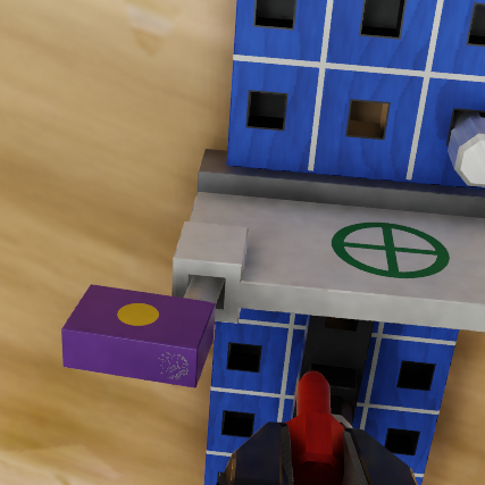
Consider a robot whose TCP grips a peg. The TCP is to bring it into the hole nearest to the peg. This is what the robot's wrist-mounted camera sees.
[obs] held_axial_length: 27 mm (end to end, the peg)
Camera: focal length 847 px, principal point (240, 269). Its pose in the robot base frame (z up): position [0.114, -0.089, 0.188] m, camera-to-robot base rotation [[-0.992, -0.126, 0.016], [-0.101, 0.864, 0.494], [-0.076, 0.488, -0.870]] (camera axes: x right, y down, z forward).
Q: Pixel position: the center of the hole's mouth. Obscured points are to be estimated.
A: (342, 315)
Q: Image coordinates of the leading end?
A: (313, 377)
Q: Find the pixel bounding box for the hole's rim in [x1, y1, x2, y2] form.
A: [324, 299, 362, 331]
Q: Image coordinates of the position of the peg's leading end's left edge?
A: (300, 378)
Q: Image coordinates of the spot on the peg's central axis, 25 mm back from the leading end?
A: (314, 471)
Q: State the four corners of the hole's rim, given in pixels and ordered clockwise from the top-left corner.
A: (329, 299), (362, 304), (356, 331), (324, 327)
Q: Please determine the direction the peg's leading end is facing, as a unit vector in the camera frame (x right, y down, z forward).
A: [0.06, -0.54, 0.84]
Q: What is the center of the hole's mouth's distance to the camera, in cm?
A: 19.8 cm
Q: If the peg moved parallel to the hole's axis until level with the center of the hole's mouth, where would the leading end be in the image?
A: (313, 297)
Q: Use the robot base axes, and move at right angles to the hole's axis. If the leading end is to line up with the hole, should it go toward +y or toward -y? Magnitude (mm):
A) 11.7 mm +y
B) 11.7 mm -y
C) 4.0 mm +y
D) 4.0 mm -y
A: C
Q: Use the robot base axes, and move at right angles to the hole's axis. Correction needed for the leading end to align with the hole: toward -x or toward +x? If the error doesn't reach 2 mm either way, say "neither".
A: -x
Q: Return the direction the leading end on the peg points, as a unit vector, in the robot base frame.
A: [0.02, -0.06, -1.00]
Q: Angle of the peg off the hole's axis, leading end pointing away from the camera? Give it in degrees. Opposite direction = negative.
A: -4
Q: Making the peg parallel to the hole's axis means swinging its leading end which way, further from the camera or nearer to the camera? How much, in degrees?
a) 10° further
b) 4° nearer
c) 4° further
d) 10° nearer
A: c
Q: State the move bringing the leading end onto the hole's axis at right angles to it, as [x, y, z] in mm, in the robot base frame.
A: [-7.4, 4.0, 0.0]
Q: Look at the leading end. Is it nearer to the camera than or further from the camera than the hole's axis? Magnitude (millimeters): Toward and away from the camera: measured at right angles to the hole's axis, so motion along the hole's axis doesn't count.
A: Nearer, 5.2 mm
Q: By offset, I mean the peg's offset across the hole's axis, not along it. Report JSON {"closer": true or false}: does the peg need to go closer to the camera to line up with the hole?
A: {"closer": false}
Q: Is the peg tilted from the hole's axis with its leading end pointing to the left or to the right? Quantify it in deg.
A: 0°
